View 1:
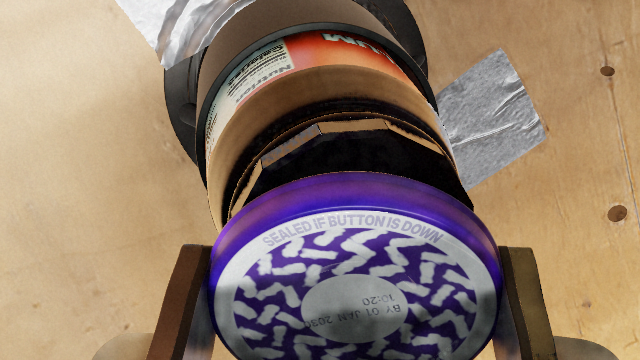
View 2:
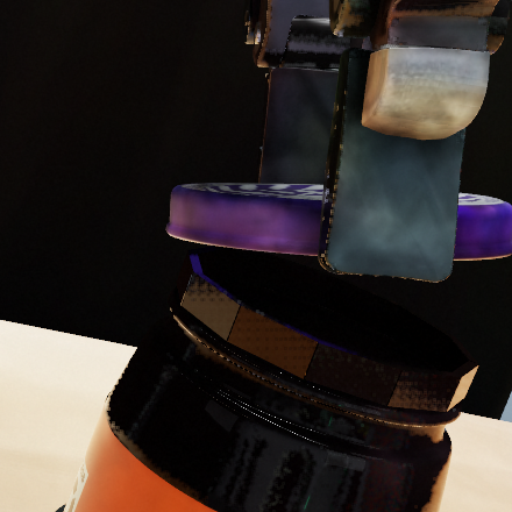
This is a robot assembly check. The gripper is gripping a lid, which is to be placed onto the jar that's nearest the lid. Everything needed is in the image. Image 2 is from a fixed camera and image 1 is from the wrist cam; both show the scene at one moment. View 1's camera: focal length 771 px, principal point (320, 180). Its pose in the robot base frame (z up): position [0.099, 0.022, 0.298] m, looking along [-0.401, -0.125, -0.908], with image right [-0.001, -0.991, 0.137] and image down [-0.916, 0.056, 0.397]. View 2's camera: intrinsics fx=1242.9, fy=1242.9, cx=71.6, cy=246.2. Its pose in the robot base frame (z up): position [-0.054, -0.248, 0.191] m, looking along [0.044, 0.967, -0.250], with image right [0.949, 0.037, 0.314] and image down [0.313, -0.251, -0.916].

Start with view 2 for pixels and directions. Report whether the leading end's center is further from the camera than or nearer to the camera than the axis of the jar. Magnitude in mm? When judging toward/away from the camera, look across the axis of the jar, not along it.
further, 1.6 mm
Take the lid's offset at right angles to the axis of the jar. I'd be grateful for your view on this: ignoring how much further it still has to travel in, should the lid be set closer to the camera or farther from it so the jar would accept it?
closer
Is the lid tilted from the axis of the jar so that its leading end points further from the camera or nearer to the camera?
nearer
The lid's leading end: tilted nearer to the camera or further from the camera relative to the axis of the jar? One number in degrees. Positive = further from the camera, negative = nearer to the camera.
-5
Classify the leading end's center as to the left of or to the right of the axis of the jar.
left
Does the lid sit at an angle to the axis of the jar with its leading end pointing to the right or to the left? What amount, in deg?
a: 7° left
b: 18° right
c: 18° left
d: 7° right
b
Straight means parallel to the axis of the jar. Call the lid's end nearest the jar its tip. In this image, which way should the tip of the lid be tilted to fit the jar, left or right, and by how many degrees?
Left, 18 degrees
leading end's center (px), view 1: (354, 282)
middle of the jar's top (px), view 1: (355, 244)
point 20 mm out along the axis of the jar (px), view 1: (371, 287)
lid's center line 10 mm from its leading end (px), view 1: (354, 316)
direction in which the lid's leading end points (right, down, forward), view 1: [0.02, -0.64, 0.77]
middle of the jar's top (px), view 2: (330, 305)
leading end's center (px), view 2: (335, 241)
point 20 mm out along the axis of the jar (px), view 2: (367, 212)
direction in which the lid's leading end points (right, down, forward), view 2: [-0.04, 0.99, 0.10]
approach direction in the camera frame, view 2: [-0.31, 0.92, 0.25]
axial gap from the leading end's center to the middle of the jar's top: 12.2 mm
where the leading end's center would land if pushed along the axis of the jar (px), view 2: (312, 296)
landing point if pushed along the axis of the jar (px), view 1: (345, 257)
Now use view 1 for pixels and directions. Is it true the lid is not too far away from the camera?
No
